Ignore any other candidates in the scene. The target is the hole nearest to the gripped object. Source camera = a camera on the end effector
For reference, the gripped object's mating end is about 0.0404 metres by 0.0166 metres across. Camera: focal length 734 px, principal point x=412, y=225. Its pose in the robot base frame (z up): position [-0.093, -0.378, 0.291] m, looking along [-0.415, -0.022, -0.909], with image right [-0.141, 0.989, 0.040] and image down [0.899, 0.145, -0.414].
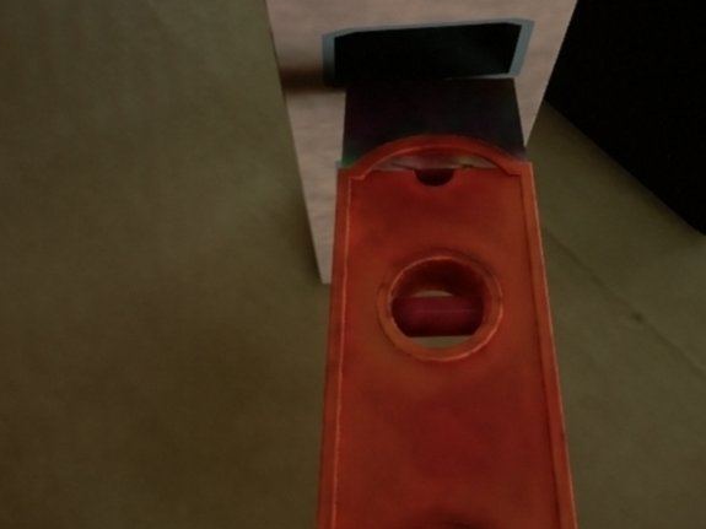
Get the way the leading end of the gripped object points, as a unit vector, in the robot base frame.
[-0.98, -0.15, -0.15]
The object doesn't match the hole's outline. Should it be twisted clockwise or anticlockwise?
clockwise
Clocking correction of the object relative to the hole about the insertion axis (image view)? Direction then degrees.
CW 2 deg
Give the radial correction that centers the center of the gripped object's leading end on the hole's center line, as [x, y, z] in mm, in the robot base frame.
[0.2, -0.7, 6.4]
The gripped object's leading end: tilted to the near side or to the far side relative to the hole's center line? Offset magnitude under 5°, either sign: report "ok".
far side
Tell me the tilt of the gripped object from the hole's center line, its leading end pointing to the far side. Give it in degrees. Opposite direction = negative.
10
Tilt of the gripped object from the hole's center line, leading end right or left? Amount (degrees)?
right, 5°
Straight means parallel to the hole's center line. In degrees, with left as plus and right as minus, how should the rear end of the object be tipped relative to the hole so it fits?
-5°
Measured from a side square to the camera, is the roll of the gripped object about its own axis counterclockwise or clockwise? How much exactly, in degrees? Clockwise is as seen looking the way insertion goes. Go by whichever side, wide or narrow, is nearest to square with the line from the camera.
clockwise, 3°
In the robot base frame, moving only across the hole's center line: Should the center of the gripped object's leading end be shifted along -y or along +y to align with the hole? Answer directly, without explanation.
-y
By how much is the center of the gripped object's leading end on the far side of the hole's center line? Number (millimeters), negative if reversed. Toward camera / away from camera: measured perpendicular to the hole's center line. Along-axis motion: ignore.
6.4
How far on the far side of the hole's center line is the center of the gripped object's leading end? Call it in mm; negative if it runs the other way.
6.4
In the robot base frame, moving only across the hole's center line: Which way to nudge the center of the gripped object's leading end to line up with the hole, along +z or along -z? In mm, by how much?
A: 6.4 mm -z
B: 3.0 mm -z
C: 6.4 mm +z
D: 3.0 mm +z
C
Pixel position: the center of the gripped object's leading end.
x=429, y=87
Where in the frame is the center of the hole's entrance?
x=425, y=54
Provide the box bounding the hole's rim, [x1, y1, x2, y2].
[330, 21, 523, 85]
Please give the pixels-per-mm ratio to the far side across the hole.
2.6
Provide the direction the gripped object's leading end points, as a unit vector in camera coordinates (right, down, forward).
[-0.01, -0.84, 0.55]
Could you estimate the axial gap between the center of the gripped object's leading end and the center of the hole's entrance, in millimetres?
4.8 mm
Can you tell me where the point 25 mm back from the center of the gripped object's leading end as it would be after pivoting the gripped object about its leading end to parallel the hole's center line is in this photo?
x=442, y=177
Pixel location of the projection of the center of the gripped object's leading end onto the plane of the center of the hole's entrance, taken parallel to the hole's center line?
x=426, y=70
